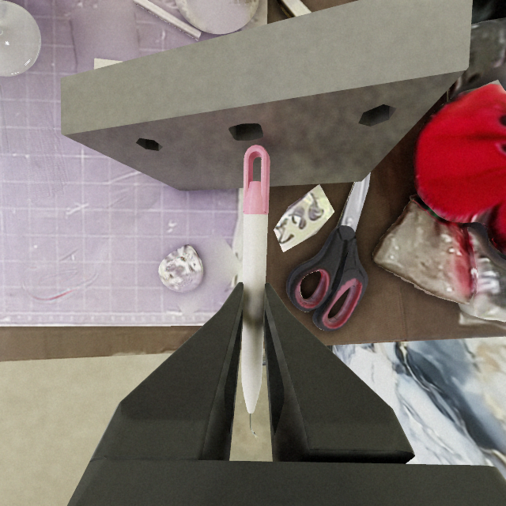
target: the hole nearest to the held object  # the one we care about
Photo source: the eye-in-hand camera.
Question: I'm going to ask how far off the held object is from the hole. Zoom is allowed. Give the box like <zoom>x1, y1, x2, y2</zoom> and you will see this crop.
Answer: <zoom>160, 90, 330, 260</zoom>
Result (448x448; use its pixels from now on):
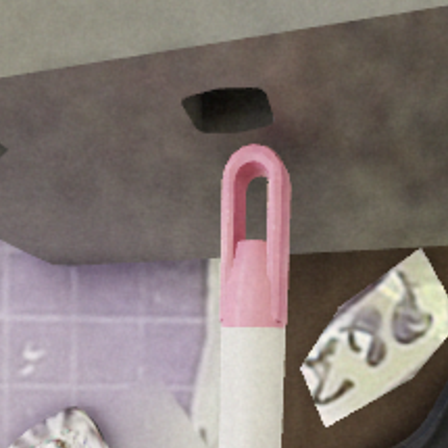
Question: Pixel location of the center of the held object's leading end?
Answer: (257, 149)
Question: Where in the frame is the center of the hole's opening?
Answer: (229, 112)
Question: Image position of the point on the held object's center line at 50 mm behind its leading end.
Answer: (251, 412)
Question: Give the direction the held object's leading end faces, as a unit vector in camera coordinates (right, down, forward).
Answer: [0.02, -0.98, -0.17]
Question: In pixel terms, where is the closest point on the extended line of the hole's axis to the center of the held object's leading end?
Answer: (228, 130)
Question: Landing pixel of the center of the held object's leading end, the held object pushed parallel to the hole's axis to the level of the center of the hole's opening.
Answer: (258, 132)
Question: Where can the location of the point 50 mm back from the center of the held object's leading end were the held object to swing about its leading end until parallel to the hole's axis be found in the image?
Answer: (251, 414)
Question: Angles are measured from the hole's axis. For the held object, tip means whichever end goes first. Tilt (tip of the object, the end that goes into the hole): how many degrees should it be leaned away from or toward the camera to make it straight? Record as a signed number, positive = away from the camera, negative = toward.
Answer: 8°
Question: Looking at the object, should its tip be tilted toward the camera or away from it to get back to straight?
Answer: away
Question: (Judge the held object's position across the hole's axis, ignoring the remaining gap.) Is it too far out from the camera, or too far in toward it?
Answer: Too far out from the camera, 6.1 mm.
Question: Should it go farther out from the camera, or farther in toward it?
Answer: Farther in toward the camera, 6.1 mm.
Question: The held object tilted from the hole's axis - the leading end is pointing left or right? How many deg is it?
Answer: 0°
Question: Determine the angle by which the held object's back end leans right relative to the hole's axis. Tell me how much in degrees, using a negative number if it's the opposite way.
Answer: 0
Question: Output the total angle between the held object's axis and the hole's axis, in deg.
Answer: 8°
